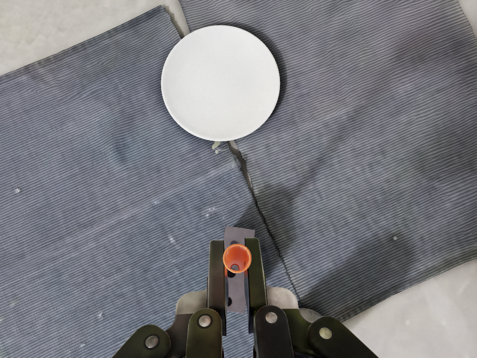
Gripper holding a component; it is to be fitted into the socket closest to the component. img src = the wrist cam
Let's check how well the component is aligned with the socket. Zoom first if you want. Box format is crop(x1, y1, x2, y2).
crop(180, 220, 280, 320)
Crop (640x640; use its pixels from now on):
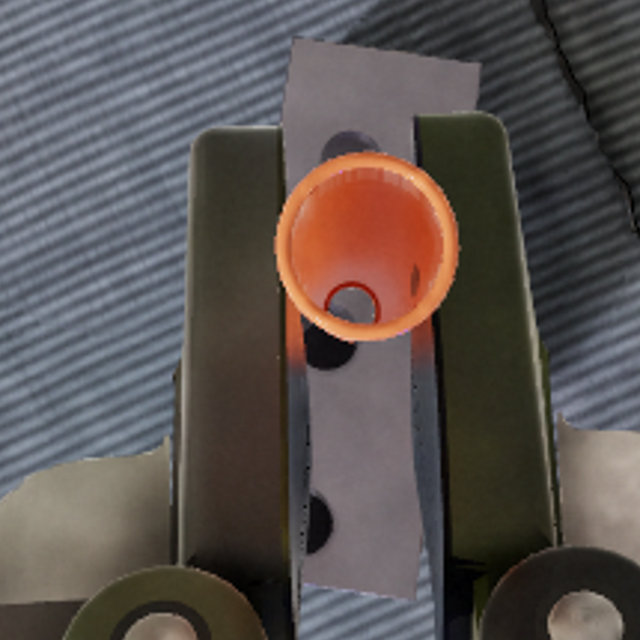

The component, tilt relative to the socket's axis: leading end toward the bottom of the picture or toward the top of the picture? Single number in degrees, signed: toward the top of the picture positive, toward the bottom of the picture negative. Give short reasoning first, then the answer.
Leading end at [351, 311]
50 mm back along its center line: [352, 306]
If it were straight, that would be at [355, 263]
The difference has a component of 42.9 px toward the bottom of the picture
At about 8.23 px/mm, that's 42.9 / 8.23 = 5.2 mm
Its tail end leans asin(5.2 / 50) = 6° that way, so its leading end points toward the top of the picture
Answer: 6

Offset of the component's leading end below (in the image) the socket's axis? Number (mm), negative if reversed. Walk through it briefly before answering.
Leading end at [351, 311], socket at [326, 336]
Gap along the axis ≈ 7.9 mm
Pushed straight in, it lands at [351, 318]
Its miss has a component of 18.3 px toward the top of the picture
Scale that way ≈ 6.91 px/mm
Offset = 18.3 / 6.91 = 2.6 mm
Answer: -2.6

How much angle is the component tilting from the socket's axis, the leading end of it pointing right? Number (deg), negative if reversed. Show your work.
Leading end at [351, 311]
50 mm back along its center line: [352, 306]
If it were straight, that would be at [355, 263]
The difference has a component of 2.6 px left
At about 8.01 px/mm, that's 2.6 / 8.01 = 0.3 mm
Its tail end leans asin(0.3 / 50) = 0° that way
Answer: 0
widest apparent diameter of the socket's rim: 68 px
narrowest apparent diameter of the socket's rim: 65 px
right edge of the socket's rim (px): [359, 336]
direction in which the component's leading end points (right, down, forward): [-0.01, 0.26, 0.96]
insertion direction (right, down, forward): [-0.02, 0.36, 0.93]
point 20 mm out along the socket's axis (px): [326, 320]
